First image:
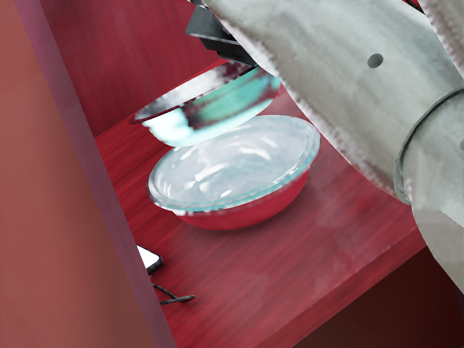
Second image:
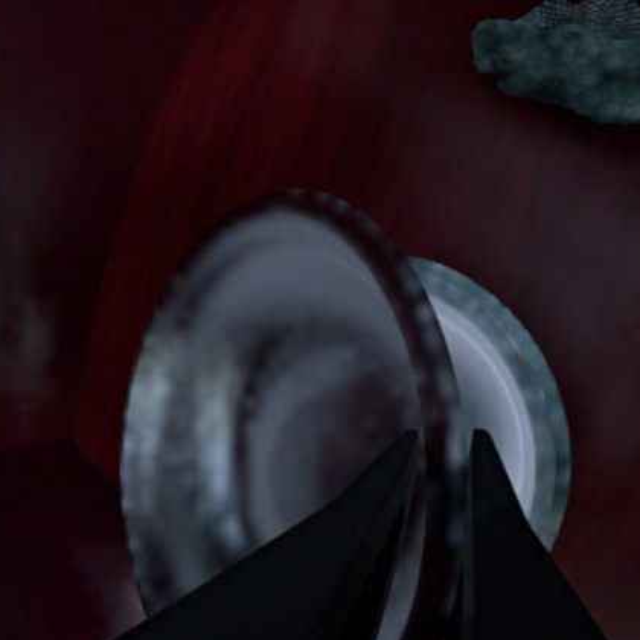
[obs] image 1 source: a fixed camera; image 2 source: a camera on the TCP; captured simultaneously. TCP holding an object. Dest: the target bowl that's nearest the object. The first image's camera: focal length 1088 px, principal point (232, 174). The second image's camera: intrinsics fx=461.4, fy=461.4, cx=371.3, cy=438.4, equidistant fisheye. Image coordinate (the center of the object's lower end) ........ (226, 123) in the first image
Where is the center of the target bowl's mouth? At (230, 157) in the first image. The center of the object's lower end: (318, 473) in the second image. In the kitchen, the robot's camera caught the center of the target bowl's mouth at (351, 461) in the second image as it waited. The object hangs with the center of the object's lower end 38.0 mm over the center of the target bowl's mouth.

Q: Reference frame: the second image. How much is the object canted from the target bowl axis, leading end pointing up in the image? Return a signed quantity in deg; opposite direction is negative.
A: -15
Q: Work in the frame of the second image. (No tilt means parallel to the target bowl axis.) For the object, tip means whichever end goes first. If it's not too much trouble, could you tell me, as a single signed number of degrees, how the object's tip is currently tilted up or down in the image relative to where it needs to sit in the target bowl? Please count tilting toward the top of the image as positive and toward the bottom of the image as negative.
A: -15°
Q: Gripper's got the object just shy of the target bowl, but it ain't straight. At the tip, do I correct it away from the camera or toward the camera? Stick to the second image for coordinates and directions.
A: Away
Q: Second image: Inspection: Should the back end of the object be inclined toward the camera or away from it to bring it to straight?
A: The back end should be inclined 10° toward the camera.
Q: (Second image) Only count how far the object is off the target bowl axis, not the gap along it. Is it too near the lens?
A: Yes
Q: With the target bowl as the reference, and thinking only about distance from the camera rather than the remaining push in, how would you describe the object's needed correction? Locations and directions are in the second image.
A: Further from the camera
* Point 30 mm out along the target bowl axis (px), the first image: (221, 132)
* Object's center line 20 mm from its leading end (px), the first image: (218, 106)
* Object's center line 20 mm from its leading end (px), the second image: (275, 474)
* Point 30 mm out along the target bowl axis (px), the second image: (314, 476)
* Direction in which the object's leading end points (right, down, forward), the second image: [0.66, 0.03, 0.75]
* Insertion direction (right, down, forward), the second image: [0.45, -0.15, 0.88]
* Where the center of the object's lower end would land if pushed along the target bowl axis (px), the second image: (365, 455)
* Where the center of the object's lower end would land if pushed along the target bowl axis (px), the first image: (237, 155)
